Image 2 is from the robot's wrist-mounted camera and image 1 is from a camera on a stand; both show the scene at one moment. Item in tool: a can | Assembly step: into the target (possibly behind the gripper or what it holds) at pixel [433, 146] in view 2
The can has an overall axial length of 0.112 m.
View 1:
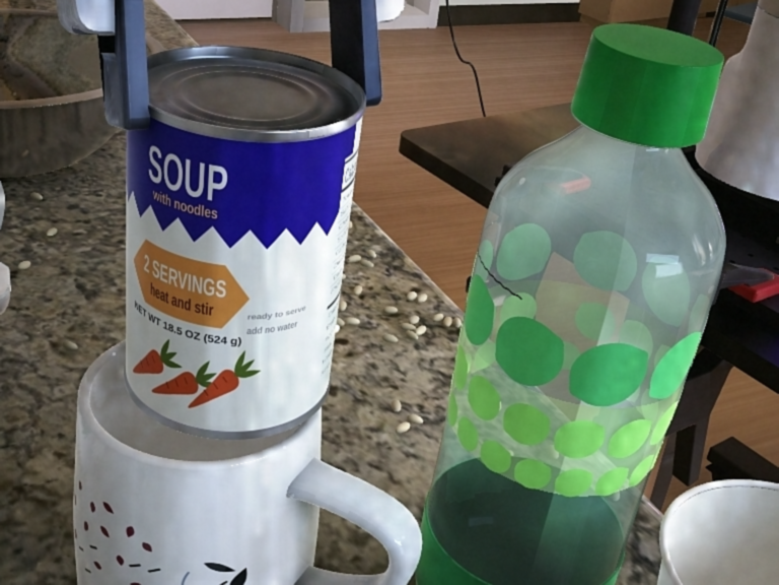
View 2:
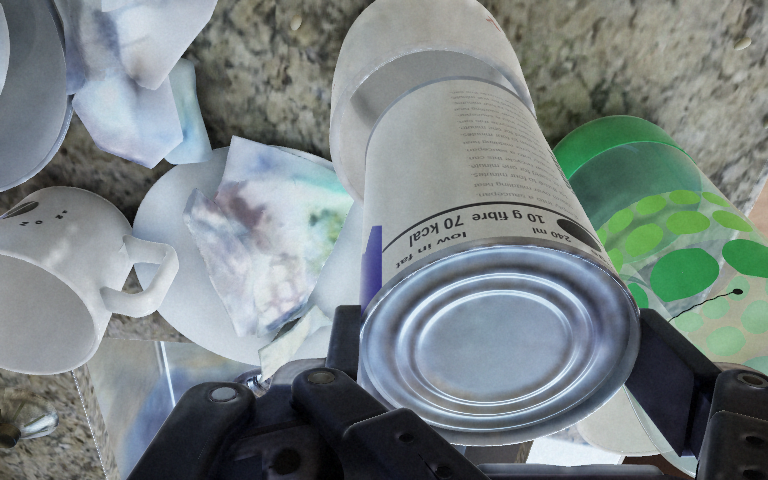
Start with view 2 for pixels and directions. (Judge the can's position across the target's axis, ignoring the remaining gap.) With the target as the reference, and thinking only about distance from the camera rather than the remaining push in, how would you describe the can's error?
Further from the camera than the target
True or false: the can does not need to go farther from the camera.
True
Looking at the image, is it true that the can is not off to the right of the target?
No
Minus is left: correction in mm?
-7.4 mm
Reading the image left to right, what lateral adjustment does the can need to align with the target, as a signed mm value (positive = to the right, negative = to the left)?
-7.4 mm
